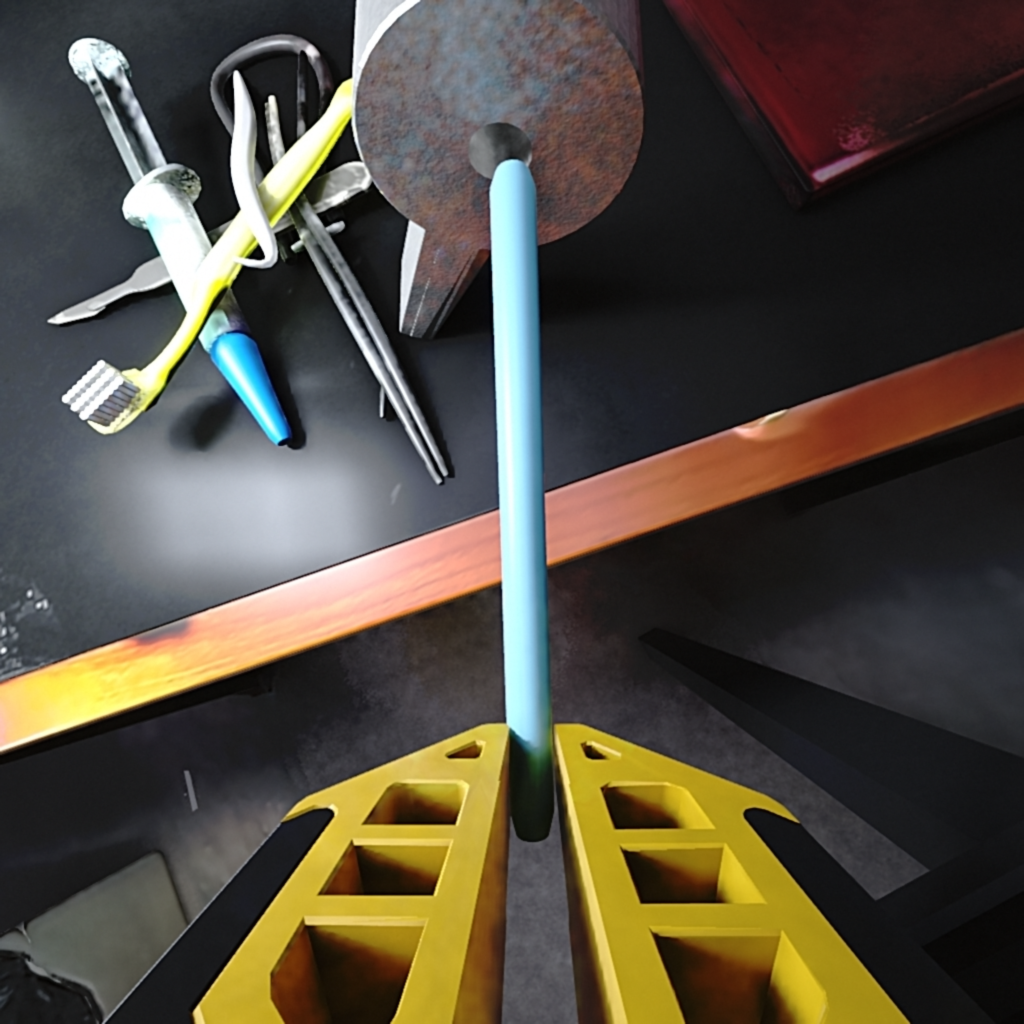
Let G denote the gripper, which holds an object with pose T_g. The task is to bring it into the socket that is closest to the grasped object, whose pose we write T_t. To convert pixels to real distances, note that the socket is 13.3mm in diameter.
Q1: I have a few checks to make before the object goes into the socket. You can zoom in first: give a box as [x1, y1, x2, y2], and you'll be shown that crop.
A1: [350, 50, 670, 370]
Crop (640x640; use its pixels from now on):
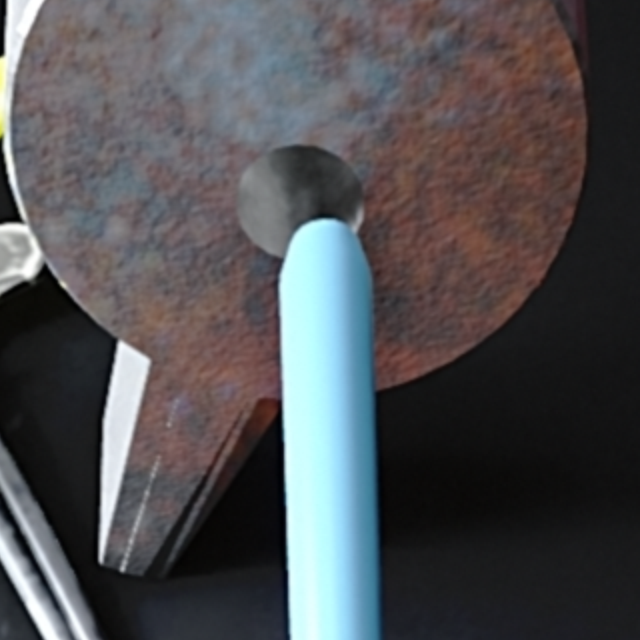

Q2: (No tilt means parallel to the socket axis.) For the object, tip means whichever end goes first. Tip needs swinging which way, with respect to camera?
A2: Away from the camera.

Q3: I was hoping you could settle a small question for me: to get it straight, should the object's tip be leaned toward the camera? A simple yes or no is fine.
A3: No

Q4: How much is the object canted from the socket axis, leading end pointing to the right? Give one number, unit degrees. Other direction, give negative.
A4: -1.0
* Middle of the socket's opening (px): (300, 206)
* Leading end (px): (325, 248)
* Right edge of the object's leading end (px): (364, 247)
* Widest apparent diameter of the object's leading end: 78 px
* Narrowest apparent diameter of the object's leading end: 62 px
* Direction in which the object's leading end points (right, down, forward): [-0.03, -0.99, 0.10]
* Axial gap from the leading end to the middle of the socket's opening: 8.3 mm
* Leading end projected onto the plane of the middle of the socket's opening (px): (324, 176)
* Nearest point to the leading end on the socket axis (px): (300, 275)
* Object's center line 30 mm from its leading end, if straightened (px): (328, 523)
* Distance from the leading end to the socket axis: 4.1 mm
